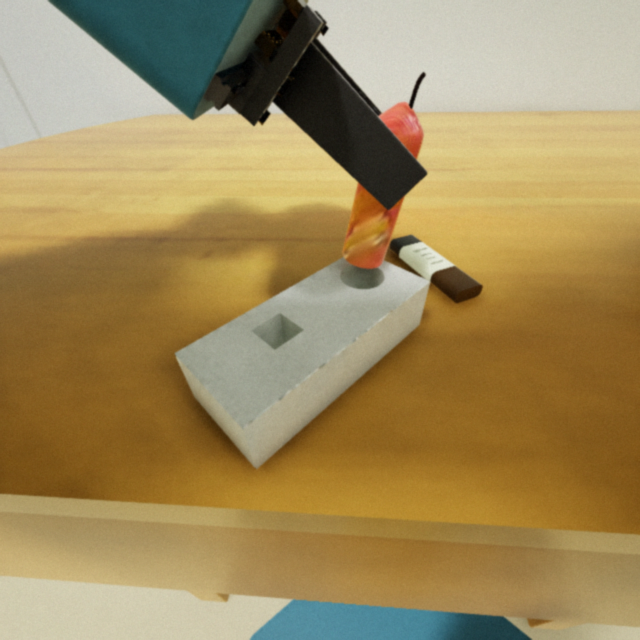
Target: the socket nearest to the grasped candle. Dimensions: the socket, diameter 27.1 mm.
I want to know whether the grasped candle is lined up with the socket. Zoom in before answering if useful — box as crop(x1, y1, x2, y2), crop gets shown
crop(180, 30, 470, 320)
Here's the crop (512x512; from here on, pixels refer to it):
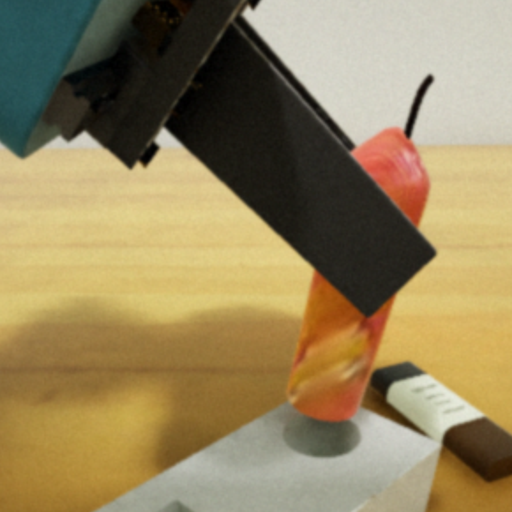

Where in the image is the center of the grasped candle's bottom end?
(322, 400)

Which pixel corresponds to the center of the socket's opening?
(321, 434)

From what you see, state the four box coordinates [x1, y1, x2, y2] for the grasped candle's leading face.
[286, 380, 358, 421]

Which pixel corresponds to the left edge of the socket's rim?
(282, 431)

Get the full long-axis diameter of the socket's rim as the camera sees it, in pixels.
79

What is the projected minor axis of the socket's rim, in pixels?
45

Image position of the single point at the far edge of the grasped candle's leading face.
(324, 382)

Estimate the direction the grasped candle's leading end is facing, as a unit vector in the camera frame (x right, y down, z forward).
[-0.15, 0.72, 0.67]

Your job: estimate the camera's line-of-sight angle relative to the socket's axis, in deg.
56

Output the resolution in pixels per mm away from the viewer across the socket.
1.7

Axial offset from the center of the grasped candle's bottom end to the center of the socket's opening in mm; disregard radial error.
6 mm

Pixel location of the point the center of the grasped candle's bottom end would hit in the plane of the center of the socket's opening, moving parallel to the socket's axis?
(321, 415)

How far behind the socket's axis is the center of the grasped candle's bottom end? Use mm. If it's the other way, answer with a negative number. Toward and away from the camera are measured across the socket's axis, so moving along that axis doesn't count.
+12

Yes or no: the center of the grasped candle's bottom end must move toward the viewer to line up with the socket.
yes

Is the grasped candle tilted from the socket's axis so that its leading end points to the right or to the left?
left
